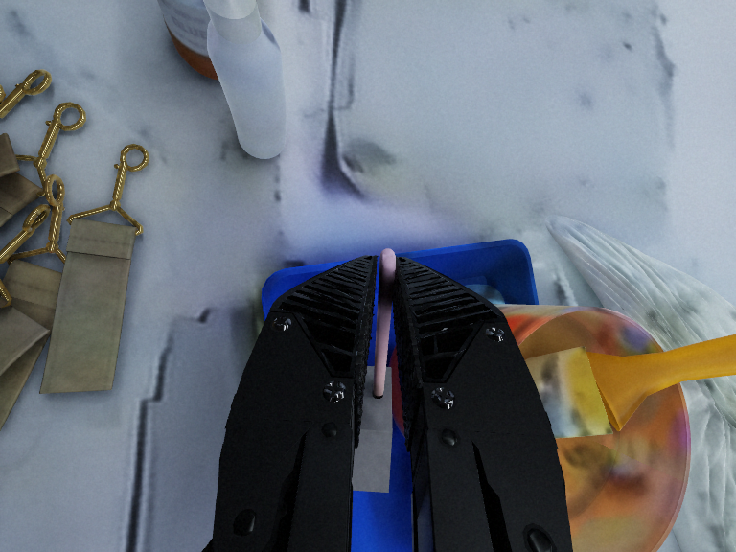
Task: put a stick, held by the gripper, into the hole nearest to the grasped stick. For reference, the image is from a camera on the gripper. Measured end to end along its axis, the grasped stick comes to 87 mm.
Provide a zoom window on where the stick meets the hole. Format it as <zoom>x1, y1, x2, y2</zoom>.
<zoom>320, 310, 430, 420</zoom>
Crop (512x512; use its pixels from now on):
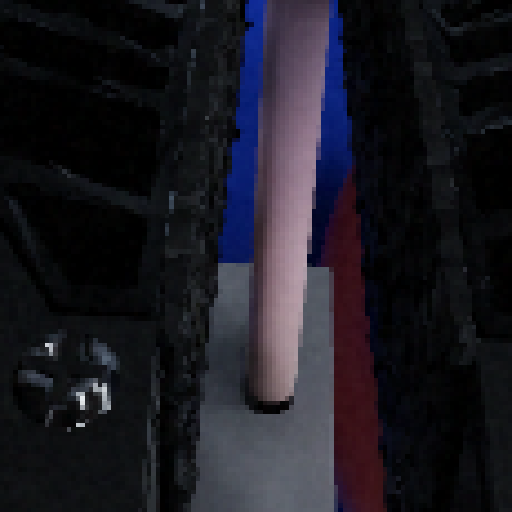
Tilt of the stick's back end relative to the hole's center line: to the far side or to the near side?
near side
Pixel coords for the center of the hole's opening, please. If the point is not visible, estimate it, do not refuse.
[267, 370]
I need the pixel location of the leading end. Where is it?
[271, 361]
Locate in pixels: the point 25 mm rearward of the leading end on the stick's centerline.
[280, 231]
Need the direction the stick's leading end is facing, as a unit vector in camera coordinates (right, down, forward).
[-0.02, 0.78, 0.63]
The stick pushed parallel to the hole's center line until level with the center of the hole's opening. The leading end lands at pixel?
[270, 381]
